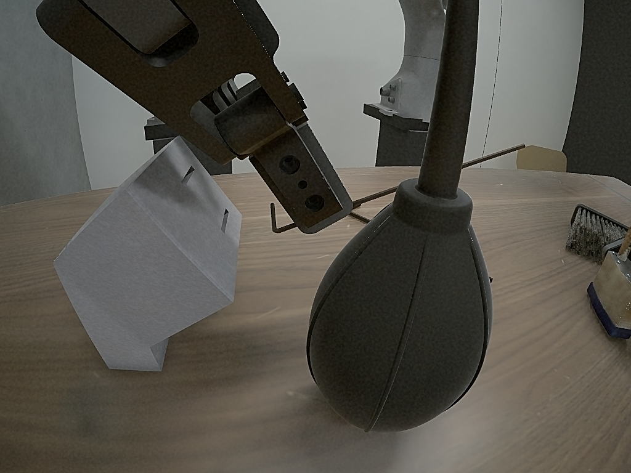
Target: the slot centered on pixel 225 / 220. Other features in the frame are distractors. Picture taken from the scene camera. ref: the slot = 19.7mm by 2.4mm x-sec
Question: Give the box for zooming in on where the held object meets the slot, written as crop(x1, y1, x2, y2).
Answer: crop(160, 40, 470, 350)
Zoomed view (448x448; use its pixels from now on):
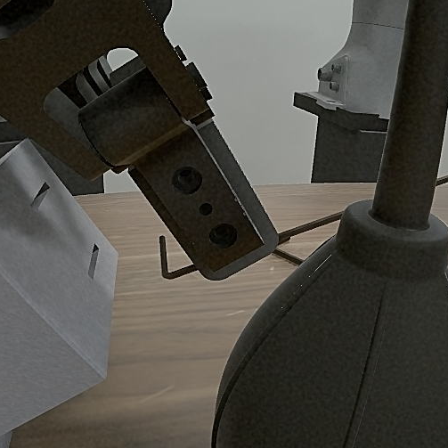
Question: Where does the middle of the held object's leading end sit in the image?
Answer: (159, 259)
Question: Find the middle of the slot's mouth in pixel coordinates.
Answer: (93, 260)
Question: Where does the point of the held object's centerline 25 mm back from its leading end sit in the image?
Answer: (241, 229)
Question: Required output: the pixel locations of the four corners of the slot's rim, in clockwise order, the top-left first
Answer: (94, 243), (99, 248), (92, 280), (87, 274)
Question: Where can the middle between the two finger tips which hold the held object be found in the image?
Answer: (229, 232)
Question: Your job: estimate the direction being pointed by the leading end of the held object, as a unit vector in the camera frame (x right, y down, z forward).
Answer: [-0.94, 0.34, 0.06]
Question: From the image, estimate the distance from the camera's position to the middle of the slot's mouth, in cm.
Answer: 13.7 cm
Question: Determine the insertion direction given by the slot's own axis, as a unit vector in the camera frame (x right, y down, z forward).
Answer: [-0.86, 0.49, 0.15]
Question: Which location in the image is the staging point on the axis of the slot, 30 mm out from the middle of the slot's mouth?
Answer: (177, 207)
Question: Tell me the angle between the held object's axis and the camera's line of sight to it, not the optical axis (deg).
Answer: 79.7
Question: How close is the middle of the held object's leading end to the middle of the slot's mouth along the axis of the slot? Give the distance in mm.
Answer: 17.8 mm
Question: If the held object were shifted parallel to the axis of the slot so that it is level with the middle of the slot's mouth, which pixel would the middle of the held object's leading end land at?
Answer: (109, 289)
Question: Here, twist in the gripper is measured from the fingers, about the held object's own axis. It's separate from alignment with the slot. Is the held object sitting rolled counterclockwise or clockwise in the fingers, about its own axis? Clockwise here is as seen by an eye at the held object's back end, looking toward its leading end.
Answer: Counterclockwise
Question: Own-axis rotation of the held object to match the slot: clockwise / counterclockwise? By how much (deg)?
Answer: 11.2 degrees clockwise
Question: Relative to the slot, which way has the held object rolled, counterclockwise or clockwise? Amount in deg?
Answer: 11.2 degrees counterclockwise
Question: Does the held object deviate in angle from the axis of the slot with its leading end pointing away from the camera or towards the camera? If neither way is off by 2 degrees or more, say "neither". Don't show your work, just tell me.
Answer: Towards
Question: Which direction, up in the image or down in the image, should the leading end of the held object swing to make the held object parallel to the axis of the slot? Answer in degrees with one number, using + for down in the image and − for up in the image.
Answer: +10.8
